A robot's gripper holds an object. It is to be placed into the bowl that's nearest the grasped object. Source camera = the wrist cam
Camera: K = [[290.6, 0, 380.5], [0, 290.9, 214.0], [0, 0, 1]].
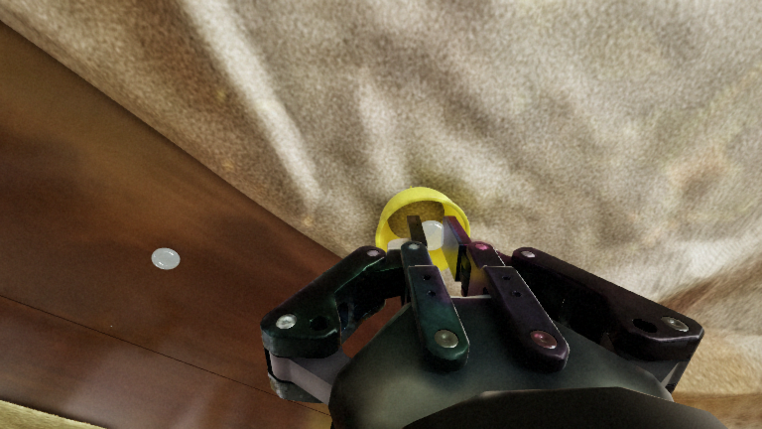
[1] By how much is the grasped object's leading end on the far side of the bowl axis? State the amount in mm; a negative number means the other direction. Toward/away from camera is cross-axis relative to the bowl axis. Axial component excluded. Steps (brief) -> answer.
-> Leading end at (429, 233), bowl at (423, 239)
Gap along the axis ≈ 2.5 mm
Pushed straight in, it lands at (428, 231)
Its miss has a component of 6.7 px to the near side
Scale that way ≈ 1.34 px/mm
Offset = 6.7 / 1.34 = 5.0 mm
Answer: -5.0

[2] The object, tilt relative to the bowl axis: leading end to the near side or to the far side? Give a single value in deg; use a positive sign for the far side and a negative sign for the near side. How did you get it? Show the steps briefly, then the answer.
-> Leading end at (429, 233)
10 mm back along its center line: (432, 240)
If it were straight, that would be at (432, 242)
The difference has a component of 2.0 px to the near side
At about 1.42 px/mm, that's 2.0 / 1.42 = 1.4 mm
Its rear end leans asin(1.4 / 10) = 8° that way, so its leading end points to the far side
Answer: 8
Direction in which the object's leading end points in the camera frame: [-0.01, -0.36, 0.93]
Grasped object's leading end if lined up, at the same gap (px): (423, 242)
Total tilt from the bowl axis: 8 deg
